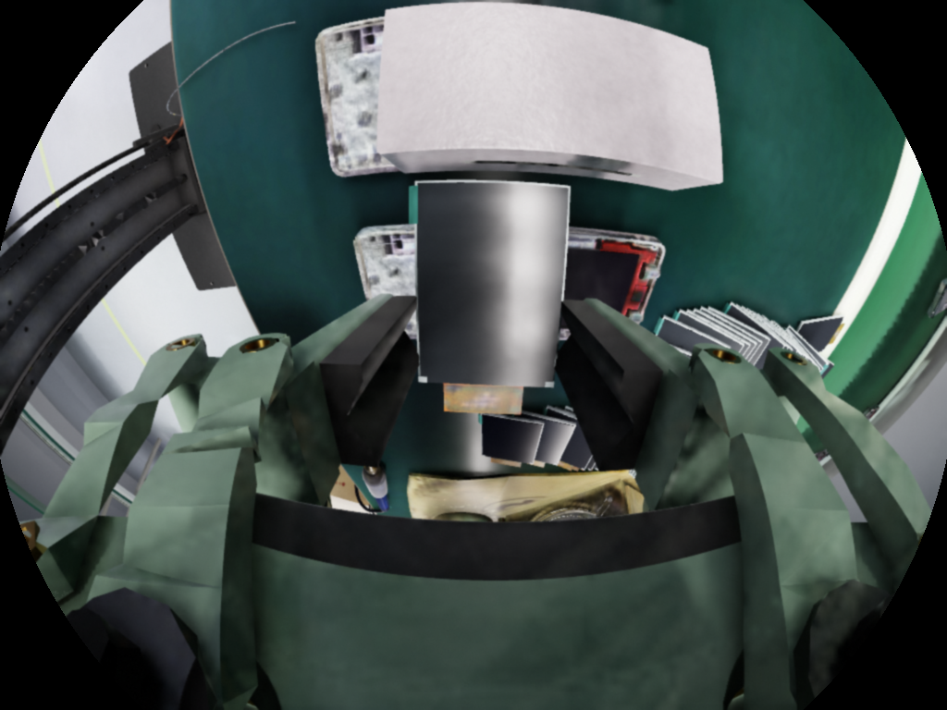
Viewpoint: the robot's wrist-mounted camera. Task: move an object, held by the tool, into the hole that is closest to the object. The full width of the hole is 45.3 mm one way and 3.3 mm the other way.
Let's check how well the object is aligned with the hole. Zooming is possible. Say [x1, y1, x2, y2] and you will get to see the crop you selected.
[190, 0, 720, 530]
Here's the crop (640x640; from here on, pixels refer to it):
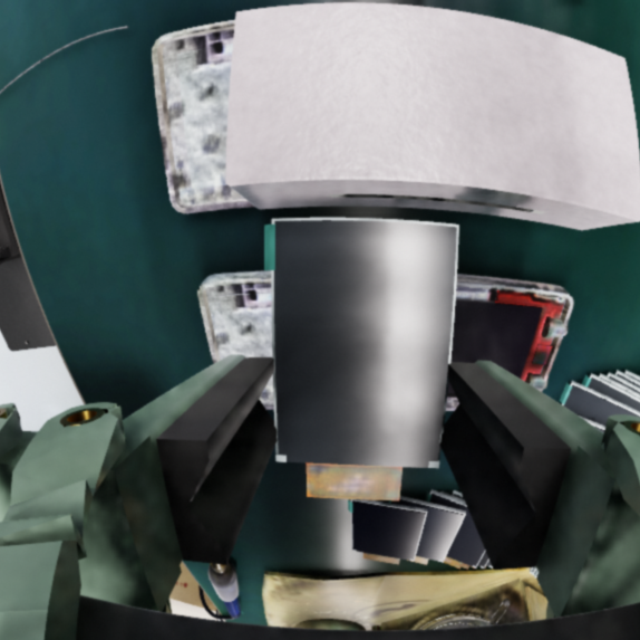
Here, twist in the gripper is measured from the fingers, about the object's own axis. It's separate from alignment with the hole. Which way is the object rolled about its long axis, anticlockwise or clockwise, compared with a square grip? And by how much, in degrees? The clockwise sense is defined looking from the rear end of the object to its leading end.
2° anticlockwise
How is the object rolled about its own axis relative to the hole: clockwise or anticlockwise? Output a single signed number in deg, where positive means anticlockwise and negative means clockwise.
2
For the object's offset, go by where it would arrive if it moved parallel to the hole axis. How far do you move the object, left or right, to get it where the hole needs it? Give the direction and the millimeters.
17.9 mm right
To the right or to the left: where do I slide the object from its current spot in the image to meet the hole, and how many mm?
To the right, 17.9 mm
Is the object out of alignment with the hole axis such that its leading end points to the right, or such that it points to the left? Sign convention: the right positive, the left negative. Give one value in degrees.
1
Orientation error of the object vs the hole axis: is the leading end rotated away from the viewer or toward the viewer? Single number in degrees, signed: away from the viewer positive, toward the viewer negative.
-1
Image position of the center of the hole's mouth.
(440, 199)
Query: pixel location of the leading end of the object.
(361, 217)
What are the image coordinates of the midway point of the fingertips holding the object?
(359, 398)
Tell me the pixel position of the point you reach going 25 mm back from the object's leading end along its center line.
(359, 324)
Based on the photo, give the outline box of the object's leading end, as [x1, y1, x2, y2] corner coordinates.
[264, 216, 458, 222]
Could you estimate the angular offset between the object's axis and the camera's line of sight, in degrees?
81
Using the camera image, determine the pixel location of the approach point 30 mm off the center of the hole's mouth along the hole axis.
(438, 328)
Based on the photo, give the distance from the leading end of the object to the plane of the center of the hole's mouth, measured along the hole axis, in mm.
4.6
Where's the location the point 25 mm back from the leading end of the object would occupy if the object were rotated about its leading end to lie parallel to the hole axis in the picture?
(360, 324)
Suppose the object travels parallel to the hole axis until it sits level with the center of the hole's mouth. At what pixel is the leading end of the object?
(361, 198)
